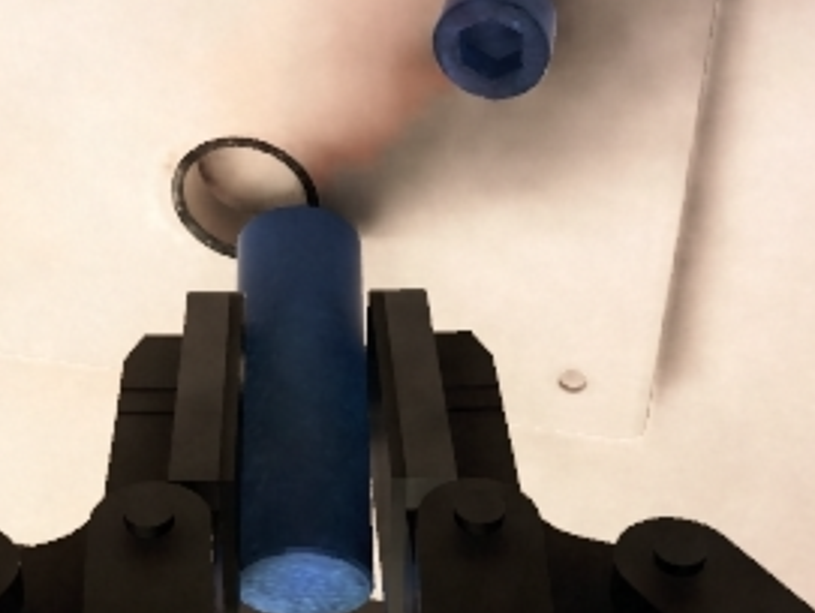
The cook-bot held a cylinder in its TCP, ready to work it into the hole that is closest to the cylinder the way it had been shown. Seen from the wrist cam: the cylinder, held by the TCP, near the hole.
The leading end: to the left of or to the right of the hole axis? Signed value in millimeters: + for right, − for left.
+8.5

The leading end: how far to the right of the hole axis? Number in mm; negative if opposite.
+8.5

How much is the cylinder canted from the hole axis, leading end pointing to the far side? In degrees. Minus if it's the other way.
-10

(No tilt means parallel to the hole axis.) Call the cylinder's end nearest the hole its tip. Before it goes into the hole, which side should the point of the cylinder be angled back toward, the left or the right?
It should be angled back toward the right.

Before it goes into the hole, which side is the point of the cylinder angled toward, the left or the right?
It's angled toward the left.
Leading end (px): (299,243)
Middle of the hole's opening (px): (244,200)
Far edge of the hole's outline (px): (229,247)
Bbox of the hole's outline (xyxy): [182, 146, 307, 251]
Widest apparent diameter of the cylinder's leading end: 124 px
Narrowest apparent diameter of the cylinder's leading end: 79 px
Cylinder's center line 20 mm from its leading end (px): (300,370)
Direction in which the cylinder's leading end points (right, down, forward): [0.01, -0.74, 0.67]
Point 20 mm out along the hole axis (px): (210,293)
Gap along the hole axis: 5.7 mm
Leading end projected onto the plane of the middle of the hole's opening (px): (307,217)
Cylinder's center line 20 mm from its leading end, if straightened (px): (268,342)
